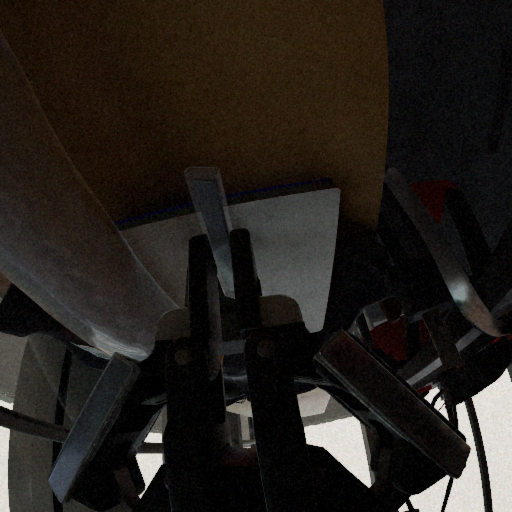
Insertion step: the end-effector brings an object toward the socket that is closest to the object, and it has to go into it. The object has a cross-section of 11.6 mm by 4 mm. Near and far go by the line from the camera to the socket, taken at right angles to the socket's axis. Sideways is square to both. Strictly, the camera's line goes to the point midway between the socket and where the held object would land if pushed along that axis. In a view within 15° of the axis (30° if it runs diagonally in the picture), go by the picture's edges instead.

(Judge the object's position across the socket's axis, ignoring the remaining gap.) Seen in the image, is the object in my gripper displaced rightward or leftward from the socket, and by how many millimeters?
Rightward, 6.0 mm
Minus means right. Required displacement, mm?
6.0 mm
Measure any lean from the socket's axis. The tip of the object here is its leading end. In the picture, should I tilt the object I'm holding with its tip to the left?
No
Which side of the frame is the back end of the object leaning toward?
Right
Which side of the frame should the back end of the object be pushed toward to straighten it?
Left
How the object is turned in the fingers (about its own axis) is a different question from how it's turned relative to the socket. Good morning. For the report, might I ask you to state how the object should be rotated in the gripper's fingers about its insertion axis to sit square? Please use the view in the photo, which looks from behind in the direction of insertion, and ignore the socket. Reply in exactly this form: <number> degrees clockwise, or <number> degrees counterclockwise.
26.4 degrees counterclockwise
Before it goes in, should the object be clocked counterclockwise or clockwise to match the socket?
counterclockwise
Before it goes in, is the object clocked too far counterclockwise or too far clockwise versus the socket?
clockwise
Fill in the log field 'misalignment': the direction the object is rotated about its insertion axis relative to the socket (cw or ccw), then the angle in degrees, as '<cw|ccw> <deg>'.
cw 25.5
